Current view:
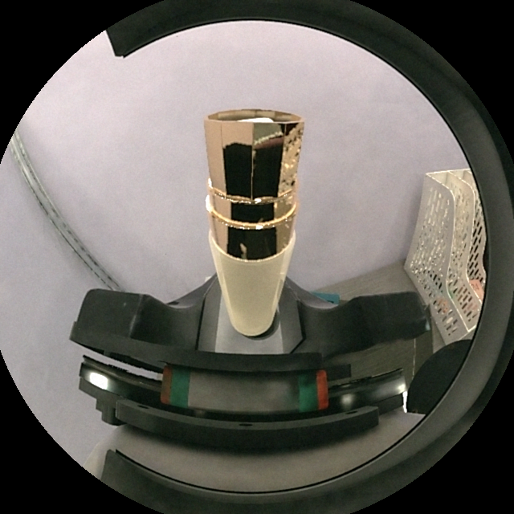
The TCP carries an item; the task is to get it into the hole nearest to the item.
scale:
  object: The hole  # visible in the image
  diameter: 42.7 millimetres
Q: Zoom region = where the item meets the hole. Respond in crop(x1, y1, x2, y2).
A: crop(140, 150, 330, 340)
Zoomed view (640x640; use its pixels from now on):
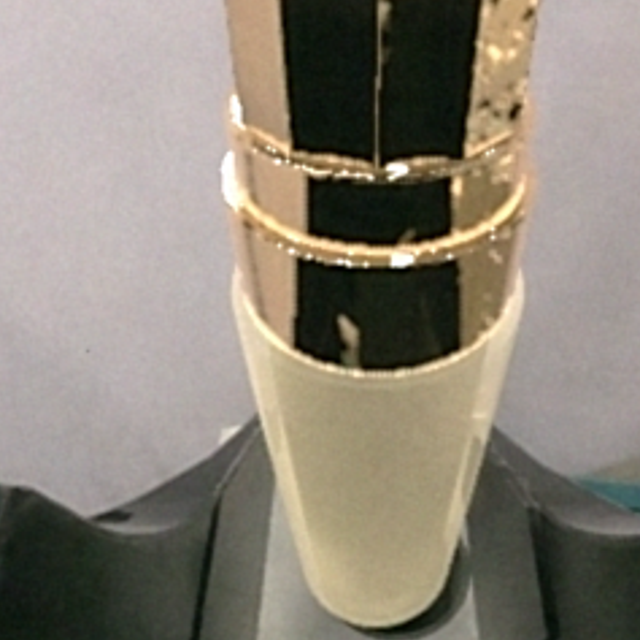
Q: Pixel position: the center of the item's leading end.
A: (375, 558)
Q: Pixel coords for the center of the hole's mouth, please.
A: (396, 569)
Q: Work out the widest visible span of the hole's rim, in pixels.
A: 134 px
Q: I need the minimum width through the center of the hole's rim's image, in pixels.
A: 125 px
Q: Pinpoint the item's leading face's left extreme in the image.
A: (304, 554)
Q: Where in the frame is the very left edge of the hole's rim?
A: (329, 566)
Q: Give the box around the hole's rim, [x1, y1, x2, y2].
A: [328, 508, 462, 634]
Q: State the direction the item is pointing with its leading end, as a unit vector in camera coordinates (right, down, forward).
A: [-0.03, 0.62, 0.78]
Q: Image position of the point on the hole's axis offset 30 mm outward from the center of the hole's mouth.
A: (399, 534)
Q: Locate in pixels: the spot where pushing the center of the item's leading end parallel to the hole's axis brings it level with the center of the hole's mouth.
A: (375, 578)
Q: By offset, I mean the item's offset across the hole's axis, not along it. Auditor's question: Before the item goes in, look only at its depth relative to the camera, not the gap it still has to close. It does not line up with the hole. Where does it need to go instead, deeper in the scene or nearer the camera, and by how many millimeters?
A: Deeper in the scene, 3.5 mm
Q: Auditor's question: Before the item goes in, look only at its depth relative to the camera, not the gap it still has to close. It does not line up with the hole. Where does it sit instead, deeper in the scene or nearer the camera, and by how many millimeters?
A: Nearer the camera, 3.5 mm
